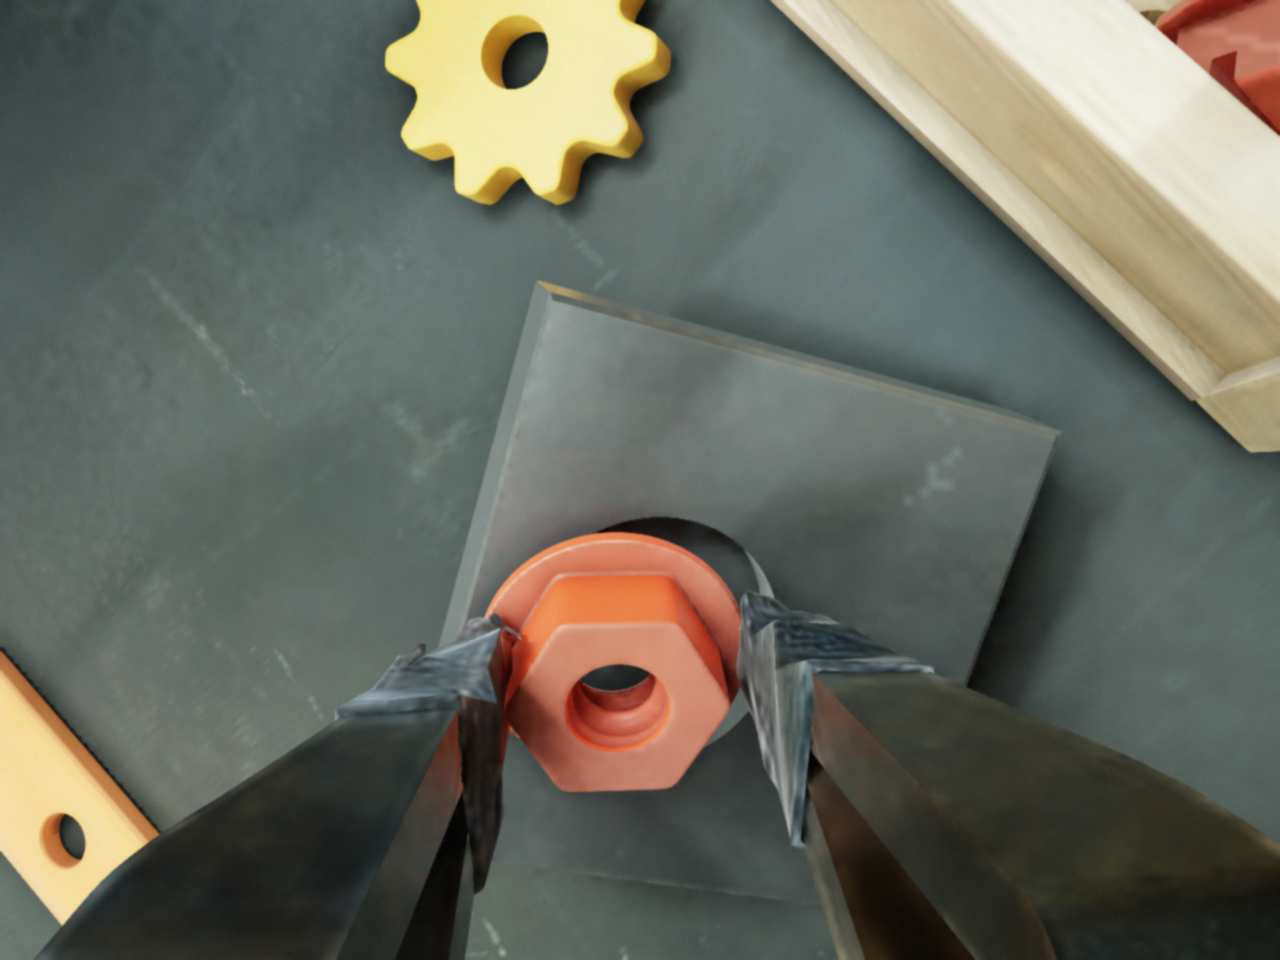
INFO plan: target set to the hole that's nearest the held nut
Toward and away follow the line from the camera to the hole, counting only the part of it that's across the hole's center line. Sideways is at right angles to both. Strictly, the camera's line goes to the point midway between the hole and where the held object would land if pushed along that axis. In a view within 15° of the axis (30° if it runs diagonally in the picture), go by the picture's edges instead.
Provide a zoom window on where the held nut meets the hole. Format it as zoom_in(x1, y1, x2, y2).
zoom_in(250, 270, 850, 870)
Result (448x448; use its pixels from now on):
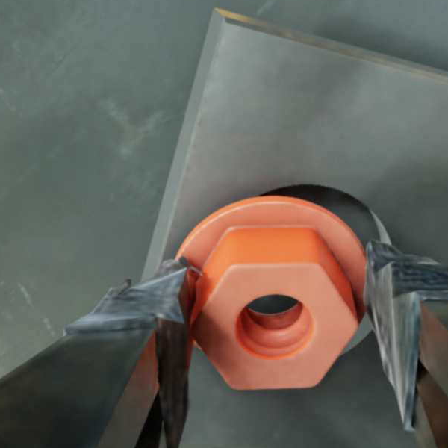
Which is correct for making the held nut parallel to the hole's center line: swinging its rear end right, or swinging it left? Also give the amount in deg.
Right, 11°
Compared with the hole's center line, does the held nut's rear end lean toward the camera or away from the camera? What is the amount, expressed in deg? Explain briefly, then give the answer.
If it were straight, the held nut would be seen about 27° from end-on
It's seen about 32° from end-on
Its rear end leans 32 - 27 = 5° away from the camera, so its leading end points toward the camera
Final answer: Away, 5°
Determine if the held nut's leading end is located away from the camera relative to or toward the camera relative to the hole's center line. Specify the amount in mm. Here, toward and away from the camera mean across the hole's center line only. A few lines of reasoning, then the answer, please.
Leading end at (270, 282), hole at (299, 279)
Gap along the axis ≈ 10.4 mm
Pushed straight in, it lands at (260, 259)
Its miss has a component of 35.8 px toward the camera
Scale that way ≈ 4.85 px/mm
Offset = 35.8 / 4.85 = 7.4 mm
Final answer: Toward, 7.4 mm
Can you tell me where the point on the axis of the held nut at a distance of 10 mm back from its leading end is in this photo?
(273, 315)
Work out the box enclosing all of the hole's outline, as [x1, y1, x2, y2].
[199, 184, 394, 369]
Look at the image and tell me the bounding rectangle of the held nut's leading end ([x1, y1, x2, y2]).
[171, 194, 369, 363]
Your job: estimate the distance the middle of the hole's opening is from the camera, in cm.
16.5 cm
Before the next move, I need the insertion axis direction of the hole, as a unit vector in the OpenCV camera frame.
[-0.21, -0.27, 0.94]
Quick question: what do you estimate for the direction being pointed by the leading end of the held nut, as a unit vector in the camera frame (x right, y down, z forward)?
[-0.06, -0.41, 0.91]
